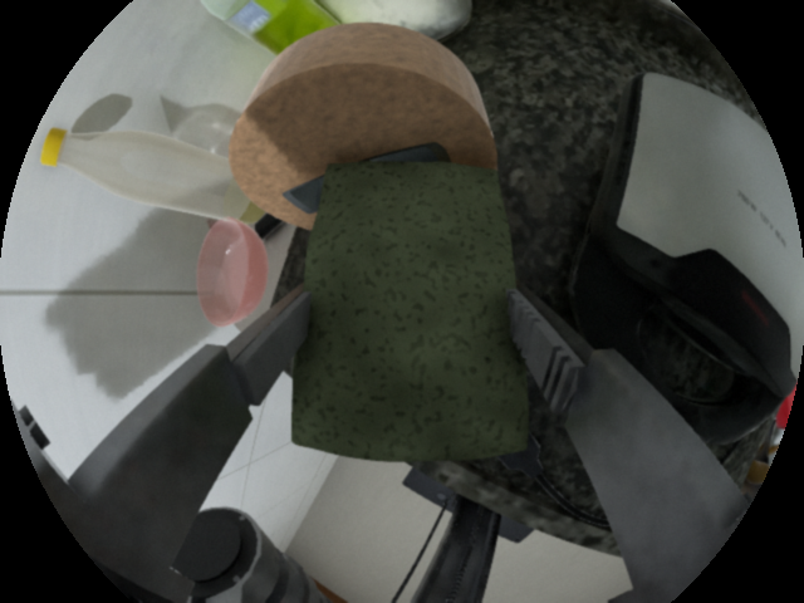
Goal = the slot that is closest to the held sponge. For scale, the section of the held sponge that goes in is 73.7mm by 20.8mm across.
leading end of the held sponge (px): (411, 173)
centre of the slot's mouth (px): (360, 181)
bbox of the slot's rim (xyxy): [293, 148, 443, 209]
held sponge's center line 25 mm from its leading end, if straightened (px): (412, 223)
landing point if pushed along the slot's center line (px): (411, 167)
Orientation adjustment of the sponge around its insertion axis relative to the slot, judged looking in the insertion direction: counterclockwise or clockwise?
counterclockwise
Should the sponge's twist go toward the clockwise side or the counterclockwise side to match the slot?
counterclockwise
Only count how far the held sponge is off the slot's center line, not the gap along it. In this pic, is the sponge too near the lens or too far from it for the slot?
Too near
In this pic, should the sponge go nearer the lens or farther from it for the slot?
Farther
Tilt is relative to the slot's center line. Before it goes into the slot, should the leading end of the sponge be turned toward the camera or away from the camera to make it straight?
toward
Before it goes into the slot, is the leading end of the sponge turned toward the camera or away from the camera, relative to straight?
away
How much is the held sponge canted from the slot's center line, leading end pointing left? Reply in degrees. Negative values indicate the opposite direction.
-2
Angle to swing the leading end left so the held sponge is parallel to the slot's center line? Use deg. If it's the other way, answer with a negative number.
2
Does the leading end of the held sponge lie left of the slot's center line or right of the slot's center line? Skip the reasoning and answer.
right
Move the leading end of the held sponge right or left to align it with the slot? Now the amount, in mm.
22.8 mm left
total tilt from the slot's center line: 4°
